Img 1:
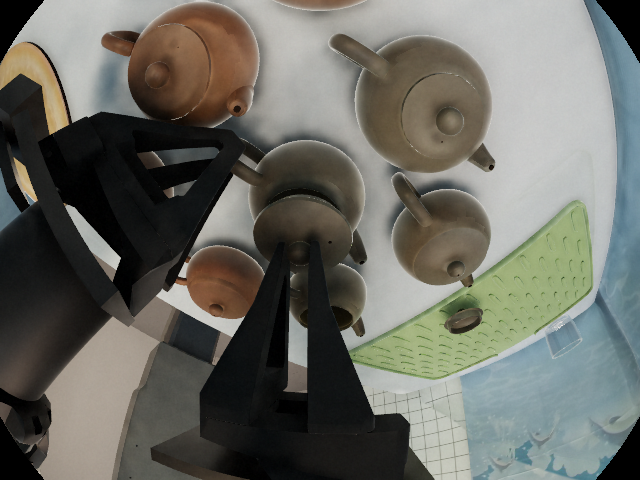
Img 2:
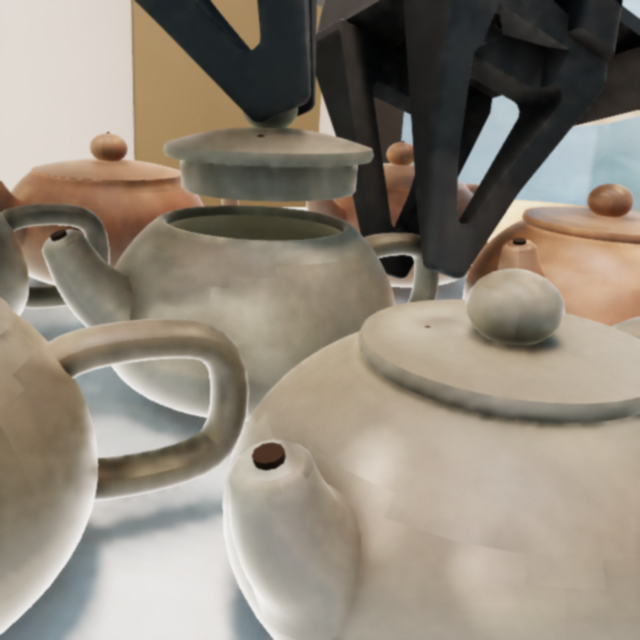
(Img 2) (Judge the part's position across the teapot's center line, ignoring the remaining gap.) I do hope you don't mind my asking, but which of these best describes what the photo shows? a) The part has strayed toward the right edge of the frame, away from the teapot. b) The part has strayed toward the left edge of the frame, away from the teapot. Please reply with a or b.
a
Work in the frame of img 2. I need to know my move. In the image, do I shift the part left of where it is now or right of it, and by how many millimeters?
Left of it, 3 mm
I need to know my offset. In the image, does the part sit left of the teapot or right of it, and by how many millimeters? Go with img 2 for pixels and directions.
Right of it, 3 mm
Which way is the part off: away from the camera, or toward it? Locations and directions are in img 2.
toward
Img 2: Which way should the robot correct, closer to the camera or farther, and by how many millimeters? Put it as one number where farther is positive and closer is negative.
+3 mm
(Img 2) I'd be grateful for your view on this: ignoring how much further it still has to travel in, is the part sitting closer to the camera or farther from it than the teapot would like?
closer
